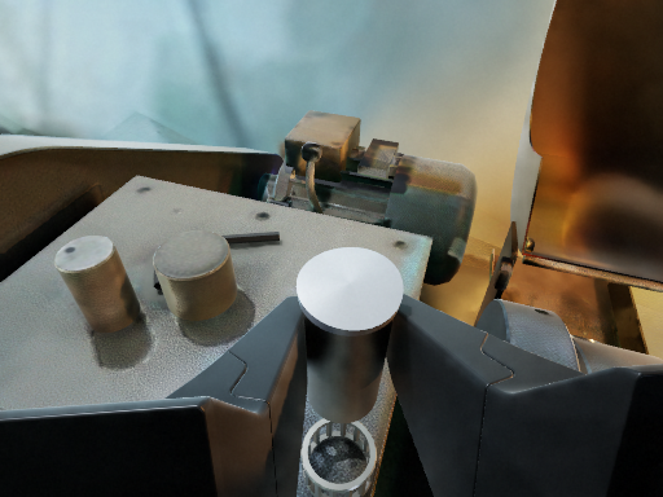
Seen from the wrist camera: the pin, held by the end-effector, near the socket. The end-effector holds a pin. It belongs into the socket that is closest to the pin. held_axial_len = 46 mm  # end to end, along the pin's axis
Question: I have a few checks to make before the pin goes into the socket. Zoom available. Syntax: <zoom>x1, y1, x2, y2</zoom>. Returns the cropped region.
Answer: <zoom>180, 117, 560, 497</zoom>
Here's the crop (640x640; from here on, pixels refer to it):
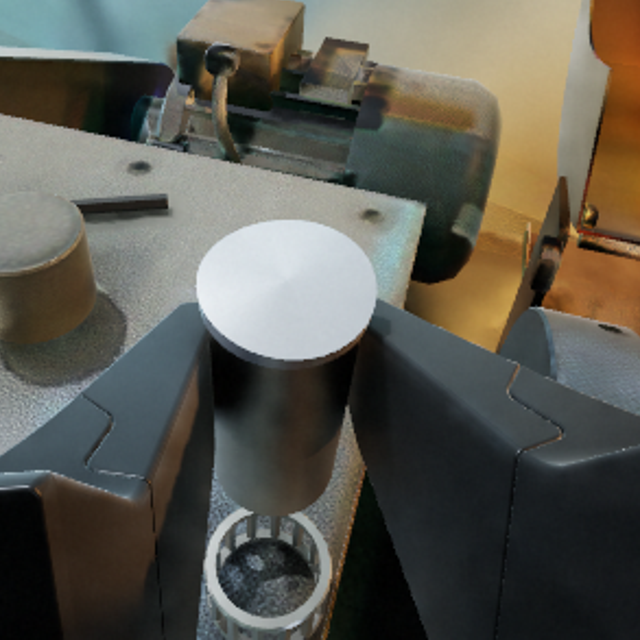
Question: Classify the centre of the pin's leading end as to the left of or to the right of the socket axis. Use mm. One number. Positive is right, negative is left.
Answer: 0
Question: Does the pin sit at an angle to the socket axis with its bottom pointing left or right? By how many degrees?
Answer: 0°
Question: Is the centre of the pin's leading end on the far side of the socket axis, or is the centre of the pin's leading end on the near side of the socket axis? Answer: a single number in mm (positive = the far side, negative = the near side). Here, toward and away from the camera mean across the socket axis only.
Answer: +2
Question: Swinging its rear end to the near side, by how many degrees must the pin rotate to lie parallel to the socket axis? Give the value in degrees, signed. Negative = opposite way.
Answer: -4
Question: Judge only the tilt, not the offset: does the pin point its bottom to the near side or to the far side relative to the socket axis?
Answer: Far side
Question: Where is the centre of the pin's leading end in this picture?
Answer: x=273, y=458
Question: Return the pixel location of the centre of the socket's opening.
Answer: x=267, y=561
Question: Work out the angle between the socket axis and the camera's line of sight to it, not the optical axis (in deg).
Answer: 24°
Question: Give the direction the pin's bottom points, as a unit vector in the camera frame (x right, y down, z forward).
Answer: [-0.02, 0.70, 0.72]
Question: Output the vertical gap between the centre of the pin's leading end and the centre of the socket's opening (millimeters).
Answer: 34 mm
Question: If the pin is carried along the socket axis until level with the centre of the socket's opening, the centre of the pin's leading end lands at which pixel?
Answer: x=267, y=550
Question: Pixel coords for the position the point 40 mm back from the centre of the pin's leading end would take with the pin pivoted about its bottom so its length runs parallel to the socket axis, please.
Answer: x=283, y=292
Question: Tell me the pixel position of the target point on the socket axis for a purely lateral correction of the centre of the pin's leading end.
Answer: x=273, y=470
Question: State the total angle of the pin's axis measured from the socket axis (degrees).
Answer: 4°
